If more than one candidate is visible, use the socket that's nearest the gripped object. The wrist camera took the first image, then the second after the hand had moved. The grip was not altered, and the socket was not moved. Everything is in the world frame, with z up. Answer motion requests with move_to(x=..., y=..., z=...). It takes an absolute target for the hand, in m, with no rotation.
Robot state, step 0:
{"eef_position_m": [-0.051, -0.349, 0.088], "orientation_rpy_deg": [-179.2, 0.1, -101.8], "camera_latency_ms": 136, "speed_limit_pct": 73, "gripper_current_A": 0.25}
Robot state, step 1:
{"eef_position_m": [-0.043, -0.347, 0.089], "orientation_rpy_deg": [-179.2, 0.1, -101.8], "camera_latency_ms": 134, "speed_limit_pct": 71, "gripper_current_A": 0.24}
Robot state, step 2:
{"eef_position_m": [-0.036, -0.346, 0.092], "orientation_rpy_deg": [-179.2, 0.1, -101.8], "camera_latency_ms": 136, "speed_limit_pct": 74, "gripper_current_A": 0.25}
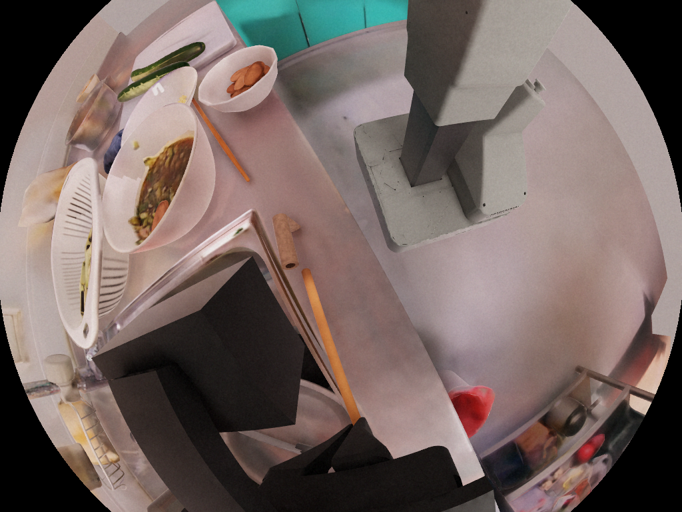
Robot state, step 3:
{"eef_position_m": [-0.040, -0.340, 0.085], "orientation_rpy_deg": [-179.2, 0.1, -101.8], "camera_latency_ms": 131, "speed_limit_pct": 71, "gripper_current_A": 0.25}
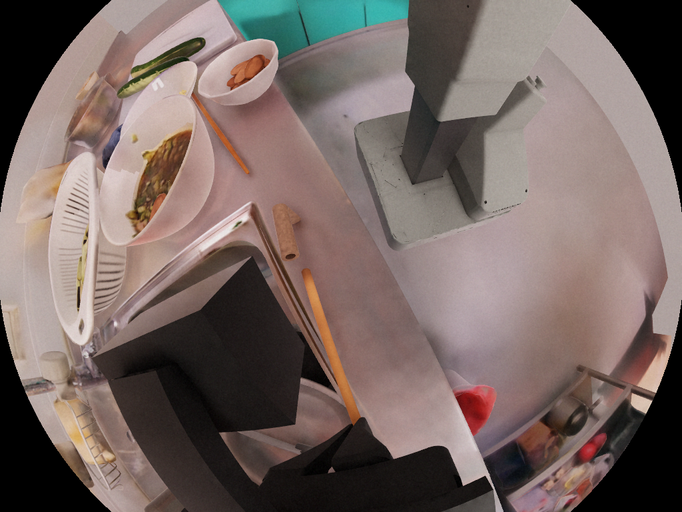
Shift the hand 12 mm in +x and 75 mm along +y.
move_to(x=-0.028, y=-0.265, z=0.085)
